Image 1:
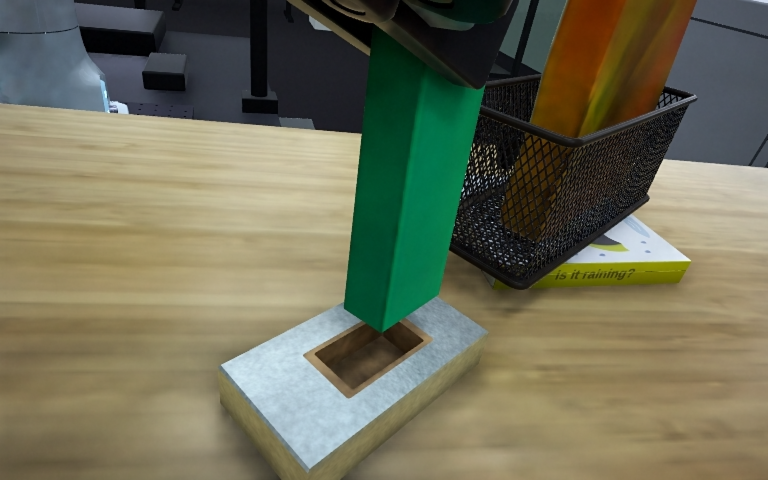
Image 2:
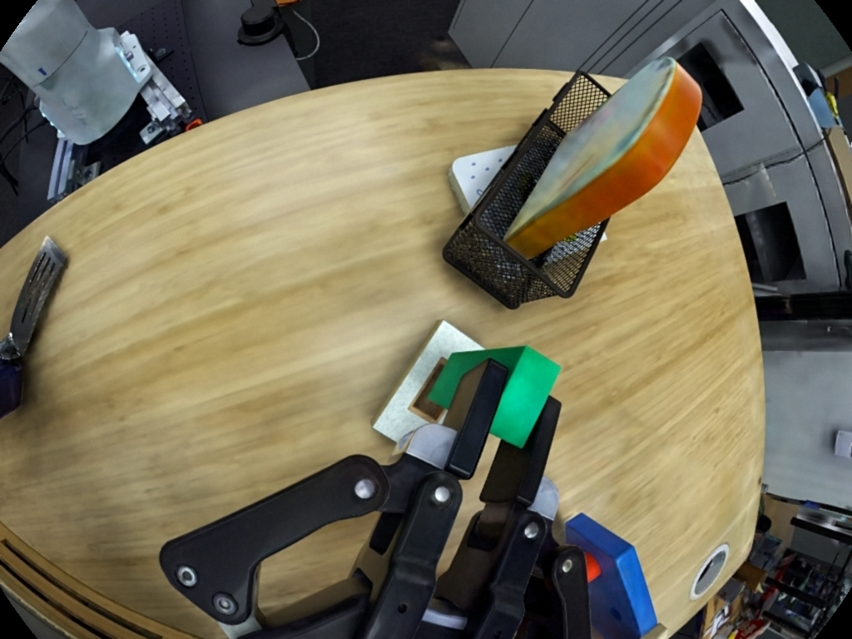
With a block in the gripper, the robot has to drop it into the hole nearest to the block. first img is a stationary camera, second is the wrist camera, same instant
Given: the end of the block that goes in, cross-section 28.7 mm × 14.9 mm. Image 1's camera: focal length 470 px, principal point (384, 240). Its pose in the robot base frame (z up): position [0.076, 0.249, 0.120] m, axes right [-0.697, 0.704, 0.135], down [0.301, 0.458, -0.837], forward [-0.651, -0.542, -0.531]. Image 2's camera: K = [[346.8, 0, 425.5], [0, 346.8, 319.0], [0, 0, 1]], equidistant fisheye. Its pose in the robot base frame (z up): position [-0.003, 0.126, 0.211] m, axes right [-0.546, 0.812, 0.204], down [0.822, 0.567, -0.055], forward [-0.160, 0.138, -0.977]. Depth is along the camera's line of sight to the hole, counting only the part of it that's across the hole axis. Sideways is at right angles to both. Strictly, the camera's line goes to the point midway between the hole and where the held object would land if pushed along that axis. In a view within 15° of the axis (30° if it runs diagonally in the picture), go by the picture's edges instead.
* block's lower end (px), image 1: (393, 301)
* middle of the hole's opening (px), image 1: (371, 346)
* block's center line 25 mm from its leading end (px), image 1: (405, 229)
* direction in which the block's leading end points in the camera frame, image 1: [-0.13, 0.87, 0.48]
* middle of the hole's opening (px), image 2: (438, 391)
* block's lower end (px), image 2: (450, 381)
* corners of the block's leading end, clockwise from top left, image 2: (451, 352), (474, 365), (449, 410), (426, 398)
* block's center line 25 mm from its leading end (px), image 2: (464, 384)
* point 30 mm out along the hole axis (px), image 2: (453, 400)
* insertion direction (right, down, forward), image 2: [-0.20, 0.05, 0.98]
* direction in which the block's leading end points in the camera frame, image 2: [-0.19, 0.12, 0.98]
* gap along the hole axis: 13.1 mm
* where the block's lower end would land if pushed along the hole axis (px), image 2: (444, 378)
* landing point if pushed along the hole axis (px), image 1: (387, 333)
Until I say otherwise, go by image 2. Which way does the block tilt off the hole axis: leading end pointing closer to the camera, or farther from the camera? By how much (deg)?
2.7° farther
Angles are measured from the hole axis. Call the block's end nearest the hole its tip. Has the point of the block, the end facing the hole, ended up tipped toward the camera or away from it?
Away from it
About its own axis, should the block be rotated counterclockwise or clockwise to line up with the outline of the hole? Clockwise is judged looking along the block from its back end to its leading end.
clockwise
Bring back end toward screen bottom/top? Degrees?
Toward screen bottom, 2.7°
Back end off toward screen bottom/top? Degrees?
Toward screen top, 2.7°
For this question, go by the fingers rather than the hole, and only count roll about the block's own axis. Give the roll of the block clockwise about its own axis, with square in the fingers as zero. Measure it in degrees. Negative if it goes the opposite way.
-1.3
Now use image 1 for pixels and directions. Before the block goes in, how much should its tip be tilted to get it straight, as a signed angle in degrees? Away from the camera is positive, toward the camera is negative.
+3.7°
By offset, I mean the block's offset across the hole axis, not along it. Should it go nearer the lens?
Yes
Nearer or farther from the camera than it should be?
farther
